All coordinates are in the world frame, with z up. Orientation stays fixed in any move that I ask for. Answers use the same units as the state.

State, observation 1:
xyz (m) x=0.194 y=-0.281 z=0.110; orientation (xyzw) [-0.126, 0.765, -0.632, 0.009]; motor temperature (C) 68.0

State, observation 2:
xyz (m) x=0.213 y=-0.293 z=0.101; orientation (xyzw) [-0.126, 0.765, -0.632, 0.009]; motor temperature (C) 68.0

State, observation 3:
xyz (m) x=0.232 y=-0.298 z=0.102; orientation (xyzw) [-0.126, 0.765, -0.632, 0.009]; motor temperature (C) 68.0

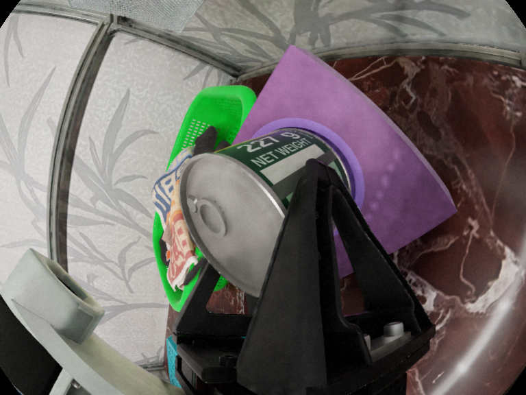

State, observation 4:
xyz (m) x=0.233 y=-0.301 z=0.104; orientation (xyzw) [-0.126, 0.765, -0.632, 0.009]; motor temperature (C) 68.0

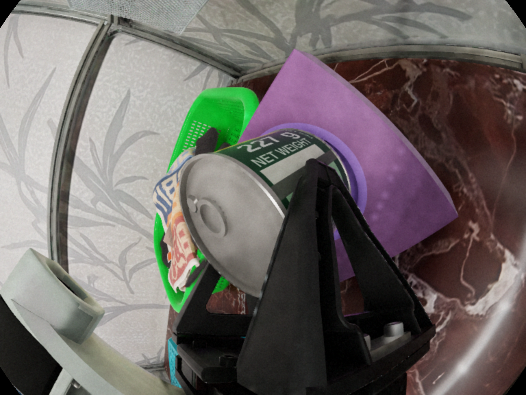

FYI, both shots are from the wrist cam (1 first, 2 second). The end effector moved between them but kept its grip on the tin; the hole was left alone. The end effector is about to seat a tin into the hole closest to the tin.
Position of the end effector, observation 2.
x=0.213 y=-0.293 z=0.101
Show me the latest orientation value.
[-0.126, 0.765, -0.632, 0.009]
